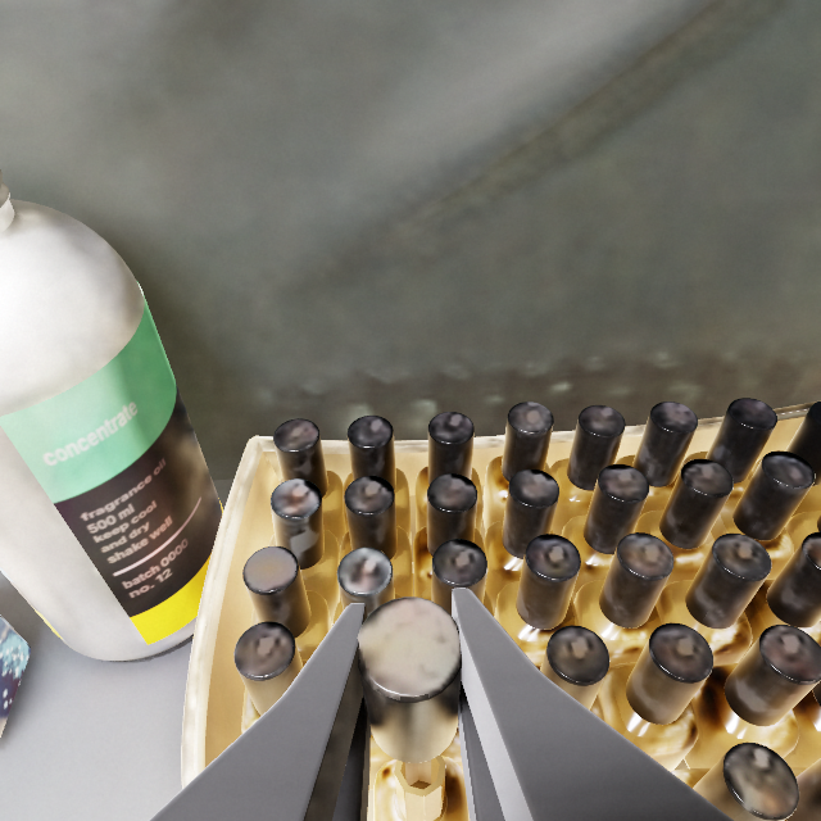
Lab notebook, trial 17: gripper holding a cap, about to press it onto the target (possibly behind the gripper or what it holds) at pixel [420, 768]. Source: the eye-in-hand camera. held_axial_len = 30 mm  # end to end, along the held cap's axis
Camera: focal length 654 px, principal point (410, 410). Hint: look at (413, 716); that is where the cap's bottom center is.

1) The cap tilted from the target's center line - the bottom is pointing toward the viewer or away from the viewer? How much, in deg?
1° away

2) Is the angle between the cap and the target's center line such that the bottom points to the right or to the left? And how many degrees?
0°

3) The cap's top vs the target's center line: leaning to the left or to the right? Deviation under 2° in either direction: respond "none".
none

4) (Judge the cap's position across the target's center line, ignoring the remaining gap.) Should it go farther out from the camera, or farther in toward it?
Farther out from the camera, 4 mm.

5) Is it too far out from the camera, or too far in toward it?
Too far in toward the camera, 4 mm.
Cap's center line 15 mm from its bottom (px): (411, 683)
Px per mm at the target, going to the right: 4.4
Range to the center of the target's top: 17.0 cm
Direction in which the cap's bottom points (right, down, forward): [0.03, 0.69, 0.72]
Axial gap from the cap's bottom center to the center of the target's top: 4.4 cm
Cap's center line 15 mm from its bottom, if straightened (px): (412, 681)
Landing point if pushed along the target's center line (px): (416, 789)
